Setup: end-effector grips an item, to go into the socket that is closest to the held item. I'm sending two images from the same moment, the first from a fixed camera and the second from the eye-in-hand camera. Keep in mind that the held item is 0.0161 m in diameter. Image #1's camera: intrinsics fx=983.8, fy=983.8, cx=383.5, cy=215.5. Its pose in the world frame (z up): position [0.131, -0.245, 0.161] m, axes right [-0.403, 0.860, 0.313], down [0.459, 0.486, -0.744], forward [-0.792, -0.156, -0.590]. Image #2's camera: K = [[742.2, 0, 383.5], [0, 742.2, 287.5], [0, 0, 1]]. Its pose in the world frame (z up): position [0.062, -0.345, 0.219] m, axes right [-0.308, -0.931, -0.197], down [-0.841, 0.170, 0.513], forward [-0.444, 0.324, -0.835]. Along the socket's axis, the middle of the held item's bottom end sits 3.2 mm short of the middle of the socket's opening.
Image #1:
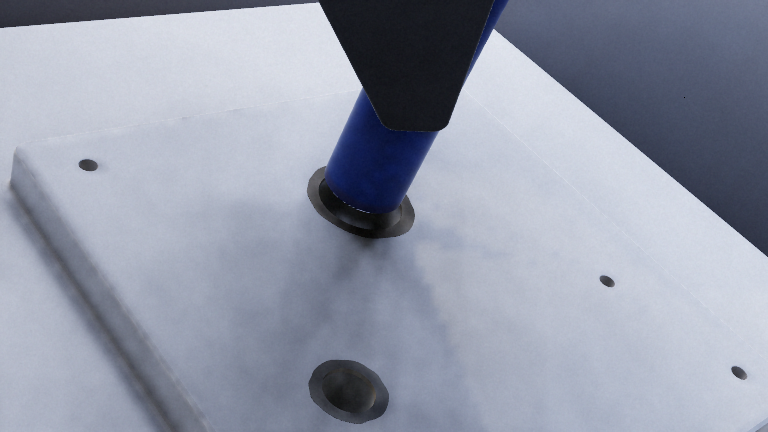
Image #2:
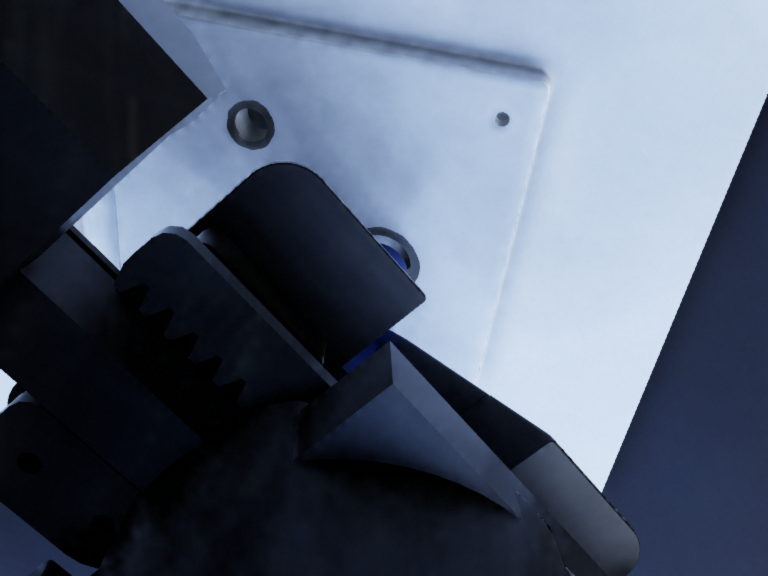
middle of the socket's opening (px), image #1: [360, 200]
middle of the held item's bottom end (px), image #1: [362, 186]
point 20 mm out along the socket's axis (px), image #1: [393, 117]
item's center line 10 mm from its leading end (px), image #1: [382, 147]
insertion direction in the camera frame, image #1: [-0.31, 0.74, 0.59]
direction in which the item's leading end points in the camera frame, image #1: [-0.37, 0.72, 0.59]
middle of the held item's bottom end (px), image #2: [378, 268]
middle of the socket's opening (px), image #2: [379, 263]
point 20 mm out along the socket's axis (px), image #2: [363, 302]
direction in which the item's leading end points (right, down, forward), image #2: [0.25, -0.53, 0.81]
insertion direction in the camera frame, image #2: [0.20, -0.51, 0.84]
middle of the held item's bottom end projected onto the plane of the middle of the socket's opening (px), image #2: [380, 262]
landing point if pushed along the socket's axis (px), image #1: [357, 199]

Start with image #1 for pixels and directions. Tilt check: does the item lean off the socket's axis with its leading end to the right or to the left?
left

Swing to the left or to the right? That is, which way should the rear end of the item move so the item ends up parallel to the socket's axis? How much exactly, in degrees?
4° left

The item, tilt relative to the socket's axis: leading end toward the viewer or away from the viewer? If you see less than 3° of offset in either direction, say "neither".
neither
